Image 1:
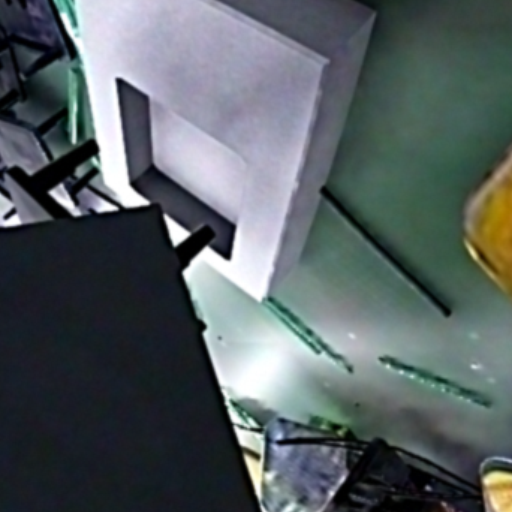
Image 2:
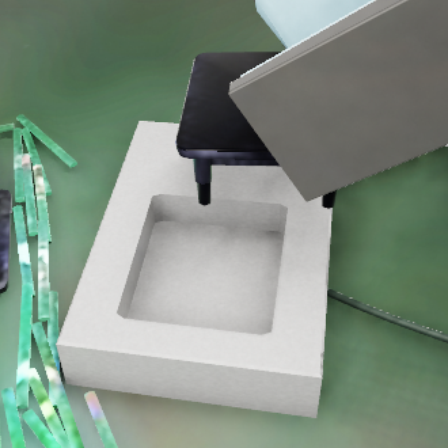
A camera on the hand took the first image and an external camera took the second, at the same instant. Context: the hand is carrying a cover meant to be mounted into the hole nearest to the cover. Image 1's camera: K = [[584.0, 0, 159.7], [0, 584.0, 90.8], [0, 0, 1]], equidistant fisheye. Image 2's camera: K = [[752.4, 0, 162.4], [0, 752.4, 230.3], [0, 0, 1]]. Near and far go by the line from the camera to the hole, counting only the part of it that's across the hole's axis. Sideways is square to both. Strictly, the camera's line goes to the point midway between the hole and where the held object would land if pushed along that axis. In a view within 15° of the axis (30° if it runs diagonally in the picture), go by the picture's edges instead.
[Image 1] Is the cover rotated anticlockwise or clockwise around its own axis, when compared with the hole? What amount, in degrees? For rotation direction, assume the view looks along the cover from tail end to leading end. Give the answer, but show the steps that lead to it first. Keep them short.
Across its leading end, its midline runs from [100, 198] to [211, 288]
Matched to the hole, that would run from [100, 196] to [211, 290]
So it's rolled about 3° anticlockwise
Answer: Anticlockwise, 3°
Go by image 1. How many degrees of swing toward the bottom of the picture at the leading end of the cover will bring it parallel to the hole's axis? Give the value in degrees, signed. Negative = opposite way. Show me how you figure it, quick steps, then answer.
Leading end at [152, 241]
10 mm back along its center line: [115, 271]
If it were straight, that would be at [117, 274]
The difference has a component of 2.7 px toward the top of the picture
At about 5.14 px/mm, that's 2.7 / 5.14 = 0.5 mm
Its tail end leans asin(0.5 / 10) = 3° that way, so its leading end points toward the bottom of the picture
Answer: -3
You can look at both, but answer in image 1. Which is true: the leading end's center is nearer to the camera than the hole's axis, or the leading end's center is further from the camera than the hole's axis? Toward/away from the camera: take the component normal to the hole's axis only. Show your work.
Image 1: leading end at [152, 241], hole at [177, 176]
Image 2: leading end at [269, 157], hole at [206, 257]
Let g be the gap along the axis, d the offset away from image 1's camera, and s the offset downward in image 1
s ≈ 6.8 mm
In image 1 it looks 12.4 mm out along the axis: 0.9 g + 0.43 d - 0.01 s = 12.4
In image 2 it looks 24.4 mm out along the axis: 0.69 g - 0.59 d - 0.41 s = 24.4
Solving: g = 23.0 mm, d = -19.2 mm
Answer: Nearer
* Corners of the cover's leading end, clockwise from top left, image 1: [89, 134], [215, 230], [207, 330], [109, 248]
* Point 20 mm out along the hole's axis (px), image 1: [119, 228]
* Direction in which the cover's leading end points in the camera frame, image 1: [0.70, -0.49, 0.51]
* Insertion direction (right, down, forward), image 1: [0.68, -0.54, 0.50]
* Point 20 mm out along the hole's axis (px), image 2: [205, 200]
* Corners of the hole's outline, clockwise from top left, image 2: [153, 193], [288, 204], [272, 336], [114, 317]
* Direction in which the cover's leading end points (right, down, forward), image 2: [0.09, 0.75, 0.65]
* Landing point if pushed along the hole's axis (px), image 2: [266, 224]
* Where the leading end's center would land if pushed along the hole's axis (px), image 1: [224, 172]
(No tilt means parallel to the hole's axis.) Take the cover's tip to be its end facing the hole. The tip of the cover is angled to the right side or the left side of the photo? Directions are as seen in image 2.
It is angled to the right side.
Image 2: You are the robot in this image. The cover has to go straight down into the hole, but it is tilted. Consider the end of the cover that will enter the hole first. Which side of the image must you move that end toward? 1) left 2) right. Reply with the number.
1
